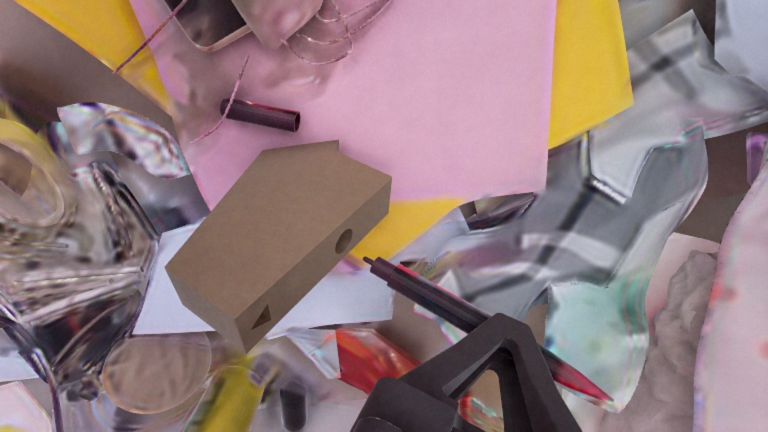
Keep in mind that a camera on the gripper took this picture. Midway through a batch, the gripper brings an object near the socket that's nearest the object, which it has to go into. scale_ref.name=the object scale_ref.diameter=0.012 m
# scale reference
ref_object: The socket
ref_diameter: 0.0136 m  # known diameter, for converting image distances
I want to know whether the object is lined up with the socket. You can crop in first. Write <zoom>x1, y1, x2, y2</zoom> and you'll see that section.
<zoom>330, 190, 460, 320</zoom>
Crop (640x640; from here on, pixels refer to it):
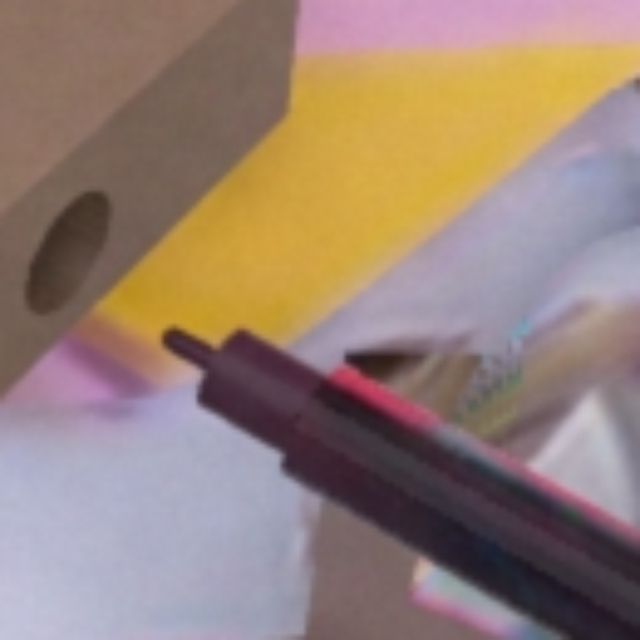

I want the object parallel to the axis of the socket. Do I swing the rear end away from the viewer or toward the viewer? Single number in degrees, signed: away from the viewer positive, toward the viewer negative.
0

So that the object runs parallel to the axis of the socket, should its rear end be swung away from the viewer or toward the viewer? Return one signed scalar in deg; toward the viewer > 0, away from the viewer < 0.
0

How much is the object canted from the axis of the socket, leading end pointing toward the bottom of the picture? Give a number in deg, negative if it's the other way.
-1
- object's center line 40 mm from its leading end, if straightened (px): (521, 533)
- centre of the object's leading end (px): (163, 333)
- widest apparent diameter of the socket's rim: 140 px
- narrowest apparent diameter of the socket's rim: 59 px
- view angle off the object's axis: 69°

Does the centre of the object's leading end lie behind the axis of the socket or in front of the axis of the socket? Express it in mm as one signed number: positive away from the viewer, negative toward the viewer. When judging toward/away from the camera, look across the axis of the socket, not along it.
5.8

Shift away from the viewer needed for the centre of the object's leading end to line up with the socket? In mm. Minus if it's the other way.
-5.8
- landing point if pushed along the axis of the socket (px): (78, 285)

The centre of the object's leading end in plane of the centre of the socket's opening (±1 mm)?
no
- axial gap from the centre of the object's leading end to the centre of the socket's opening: 10.5 mm

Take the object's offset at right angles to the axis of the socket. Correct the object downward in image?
No

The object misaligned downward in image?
Yes
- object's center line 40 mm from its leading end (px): (519, 537)
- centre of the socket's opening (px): (69, 252)
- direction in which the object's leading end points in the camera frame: [-0.83, -0.43, 0.36]
